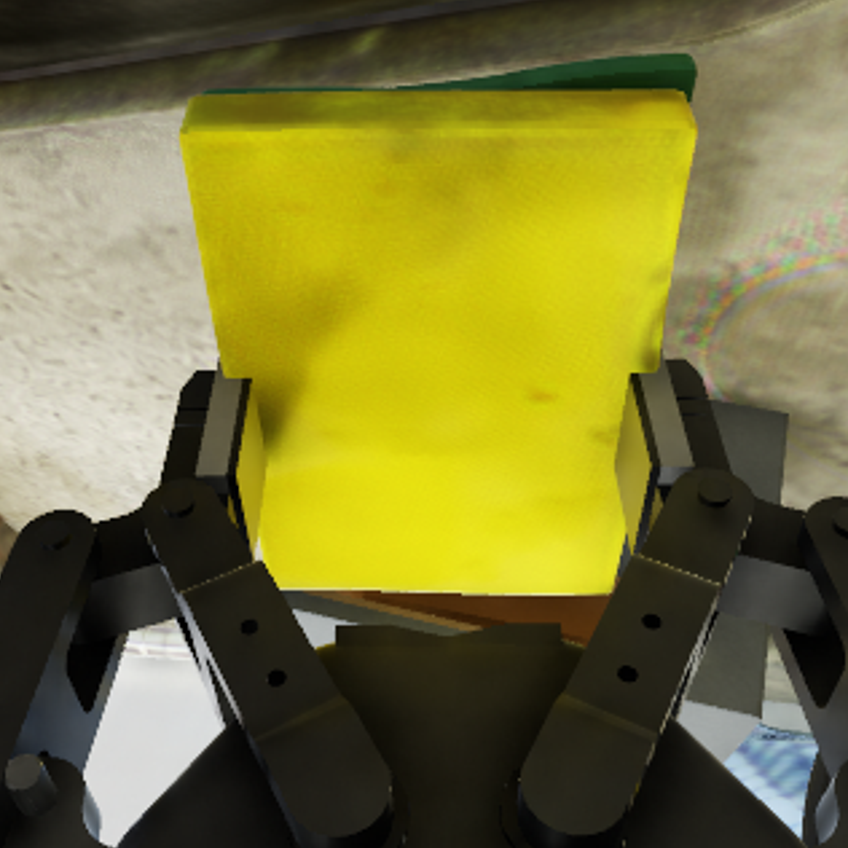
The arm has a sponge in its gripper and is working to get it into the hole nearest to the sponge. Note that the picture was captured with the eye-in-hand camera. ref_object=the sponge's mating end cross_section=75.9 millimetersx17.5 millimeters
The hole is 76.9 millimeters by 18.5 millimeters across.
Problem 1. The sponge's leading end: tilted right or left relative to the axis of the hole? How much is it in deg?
Right, 0.5 deg
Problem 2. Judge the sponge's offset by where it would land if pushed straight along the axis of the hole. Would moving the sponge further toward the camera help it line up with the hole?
No
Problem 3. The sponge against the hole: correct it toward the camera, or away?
away
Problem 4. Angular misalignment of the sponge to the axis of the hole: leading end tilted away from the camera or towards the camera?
Towards
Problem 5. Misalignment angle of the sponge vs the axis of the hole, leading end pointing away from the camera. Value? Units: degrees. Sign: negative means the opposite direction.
-12.9
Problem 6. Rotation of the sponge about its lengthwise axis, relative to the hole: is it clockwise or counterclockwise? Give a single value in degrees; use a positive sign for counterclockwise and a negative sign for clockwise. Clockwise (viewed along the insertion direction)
13.3
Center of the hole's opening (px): [497, 595]
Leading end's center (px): [437, 568]
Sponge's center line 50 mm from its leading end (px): [437, 401]
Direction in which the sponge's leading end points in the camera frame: [0.05, 0.68, 0.73]
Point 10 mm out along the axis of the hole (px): [499, 577]
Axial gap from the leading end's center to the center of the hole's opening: 16.7 mm
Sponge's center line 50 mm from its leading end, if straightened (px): [435, 448]
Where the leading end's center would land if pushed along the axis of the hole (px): [437, 599]
